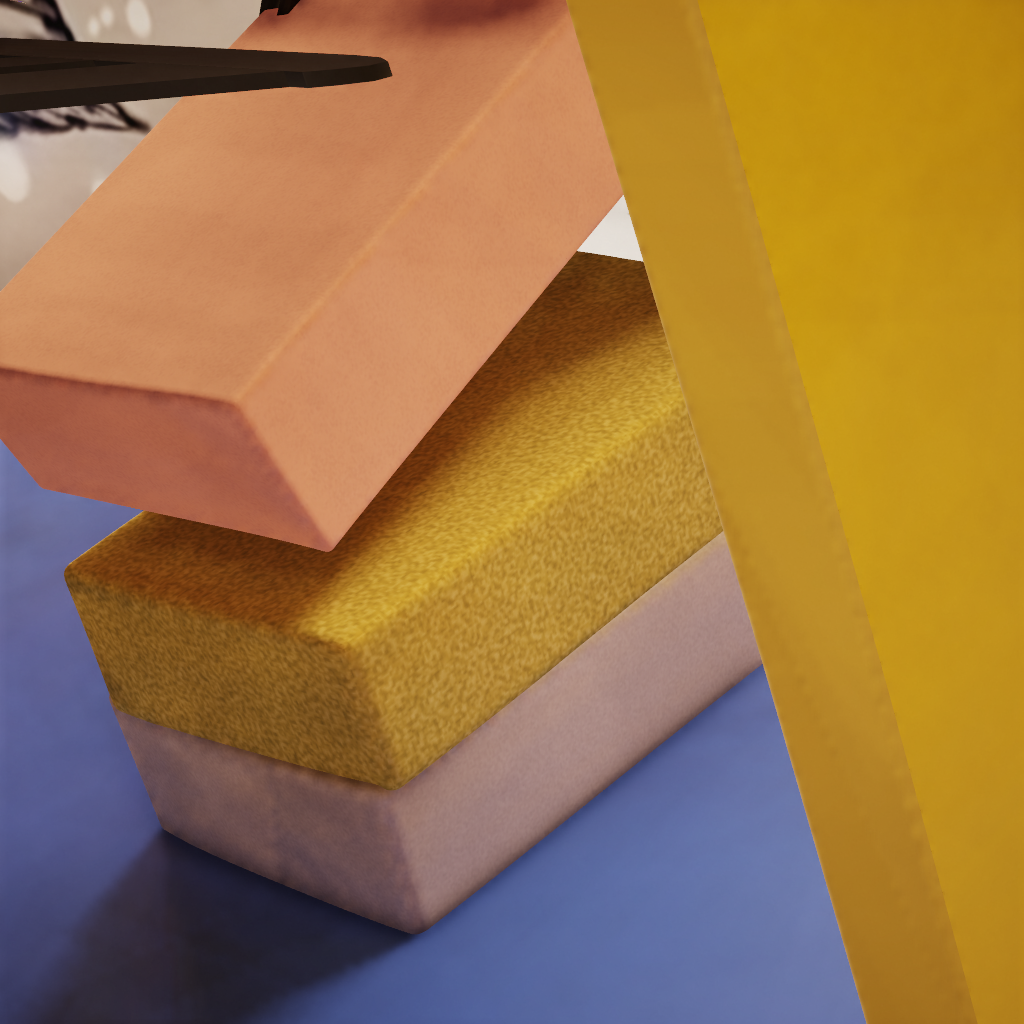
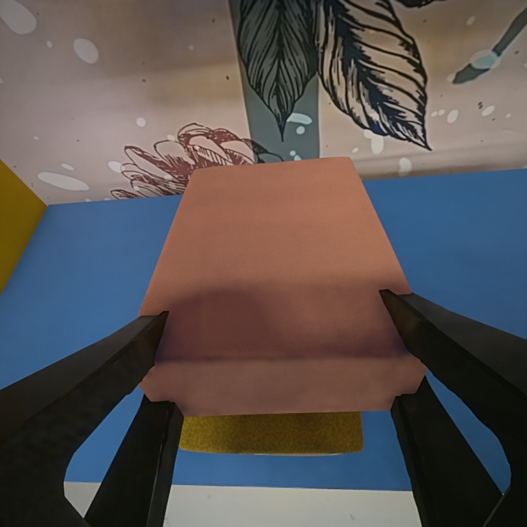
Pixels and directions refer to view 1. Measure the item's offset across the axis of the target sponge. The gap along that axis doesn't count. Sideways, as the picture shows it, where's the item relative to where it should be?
Too far left

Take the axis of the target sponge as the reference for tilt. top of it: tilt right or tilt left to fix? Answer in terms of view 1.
right

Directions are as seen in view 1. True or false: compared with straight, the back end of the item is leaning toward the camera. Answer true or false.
true

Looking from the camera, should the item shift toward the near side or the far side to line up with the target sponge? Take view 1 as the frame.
Near side

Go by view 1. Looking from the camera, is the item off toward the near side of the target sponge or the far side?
Far side

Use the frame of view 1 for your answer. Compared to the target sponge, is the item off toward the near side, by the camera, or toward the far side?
Toward the far side, 4.3 mm.
